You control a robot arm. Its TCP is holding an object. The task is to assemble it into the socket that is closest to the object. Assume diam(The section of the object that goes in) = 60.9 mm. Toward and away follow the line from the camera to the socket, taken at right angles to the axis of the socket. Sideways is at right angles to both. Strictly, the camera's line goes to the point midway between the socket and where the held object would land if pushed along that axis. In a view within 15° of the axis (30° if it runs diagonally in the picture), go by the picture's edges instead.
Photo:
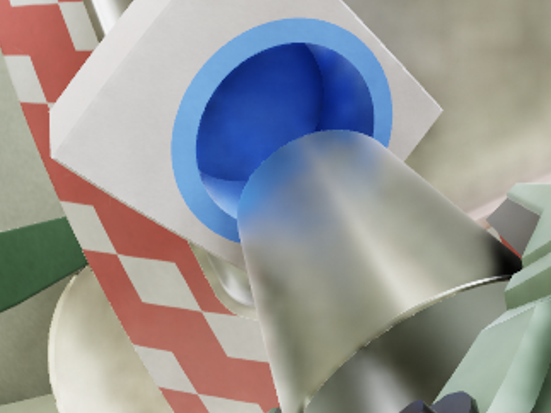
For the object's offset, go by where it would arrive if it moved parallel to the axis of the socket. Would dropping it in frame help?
No

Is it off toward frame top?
No

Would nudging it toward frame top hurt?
No

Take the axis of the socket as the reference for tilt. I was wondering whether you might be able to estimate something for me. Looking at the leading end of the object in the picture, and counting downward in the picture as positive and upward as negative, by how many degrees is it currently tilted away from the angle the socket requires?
-10°

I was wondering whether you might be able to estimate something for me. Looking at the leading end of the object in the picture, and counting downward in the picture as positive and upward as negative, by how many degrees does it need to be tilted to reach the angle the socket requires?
+10°

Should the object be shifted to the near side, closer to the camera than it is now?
Yes

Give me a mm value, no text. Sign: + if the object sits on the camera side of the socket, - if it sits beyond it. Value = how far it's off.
-15.8
